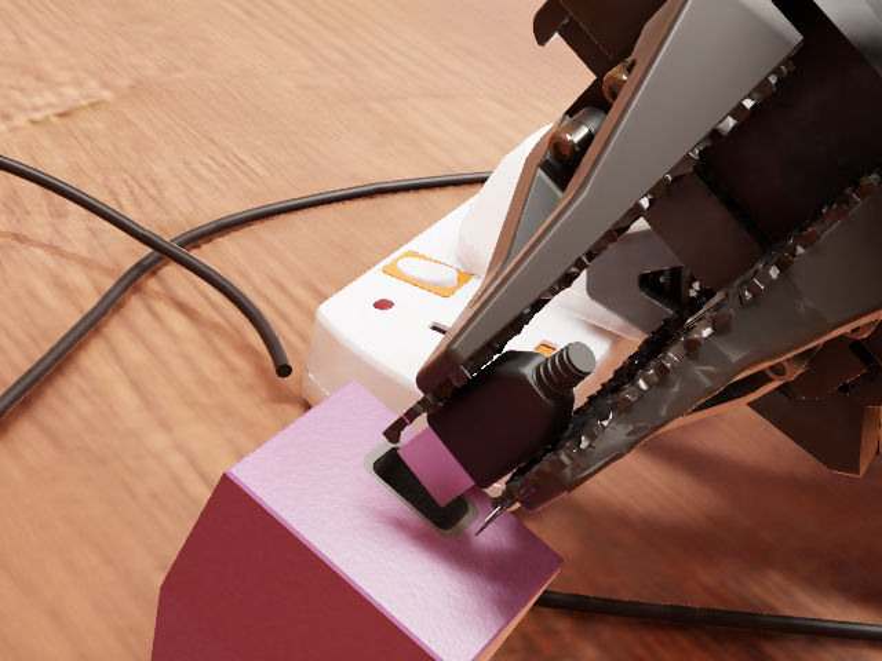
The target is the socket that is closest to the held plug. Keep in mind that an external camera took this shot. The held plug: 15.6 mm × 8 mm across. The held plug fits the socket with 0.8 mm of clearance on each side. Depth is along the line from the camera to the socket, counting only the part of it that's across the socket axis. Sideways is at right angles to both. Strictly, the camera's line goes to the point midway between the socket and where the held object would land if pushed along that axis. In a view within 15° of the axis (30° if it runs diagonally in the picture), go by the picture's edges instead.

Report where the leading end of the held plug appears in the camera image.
[426, 472]
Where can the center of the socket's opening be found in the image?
[421, 487]
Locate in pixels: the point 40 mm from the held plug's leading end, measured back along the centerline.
[569, 366]
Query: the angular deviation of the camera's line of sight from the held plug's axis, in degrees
42°
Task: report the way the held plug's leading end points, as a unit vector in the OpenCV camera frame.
[-0.54, 0.46, 0.71]
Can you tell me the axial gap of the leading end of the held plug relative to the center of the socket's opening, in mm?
4.7 mm
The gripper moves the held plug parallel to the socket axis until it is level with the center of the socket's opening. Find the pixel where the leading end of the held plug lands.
[415, 490]
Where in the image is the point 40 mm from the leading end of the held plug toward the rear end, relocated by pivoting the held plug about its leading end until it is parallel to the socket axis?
[537, 307]
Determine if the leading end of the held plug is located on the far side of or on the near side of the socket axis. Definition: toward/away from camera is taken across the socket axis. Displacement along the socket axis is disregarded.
Near side
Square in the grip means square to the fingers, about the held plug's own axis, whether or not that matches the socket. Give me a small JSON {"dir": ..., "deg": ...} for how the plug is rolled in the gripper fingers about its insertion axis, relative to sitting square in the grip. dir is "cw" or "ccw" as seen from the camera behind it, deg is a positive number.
{"dir": "cw", "deg": 2}
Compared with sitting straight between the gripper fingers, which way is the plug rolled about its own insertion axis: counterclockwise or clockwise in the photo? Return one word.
clockwise
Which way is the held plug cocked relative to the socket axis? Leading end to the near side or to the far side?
Far side
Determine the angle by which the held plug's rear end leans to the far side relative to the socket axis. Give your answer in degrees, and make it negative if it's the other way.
-9
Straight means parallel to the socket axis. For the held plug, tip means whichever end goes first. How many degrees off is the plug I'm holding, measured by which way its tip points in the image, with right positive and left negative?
-13°
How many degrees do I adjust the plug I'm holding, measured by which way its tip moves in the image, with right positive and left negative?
13°
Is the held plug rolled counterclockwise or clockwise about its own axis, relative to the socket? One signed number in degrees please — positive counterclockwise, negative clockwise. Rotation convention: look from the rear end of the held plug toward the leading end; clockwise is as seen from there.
-1
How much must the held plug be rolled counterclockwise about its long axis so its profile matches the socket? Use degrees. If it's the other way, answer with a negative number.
+1
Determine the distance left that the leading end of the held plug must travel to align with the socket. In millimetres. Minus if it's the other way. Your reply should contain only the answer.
-0.6
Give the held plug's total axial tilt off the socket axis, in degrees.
16°
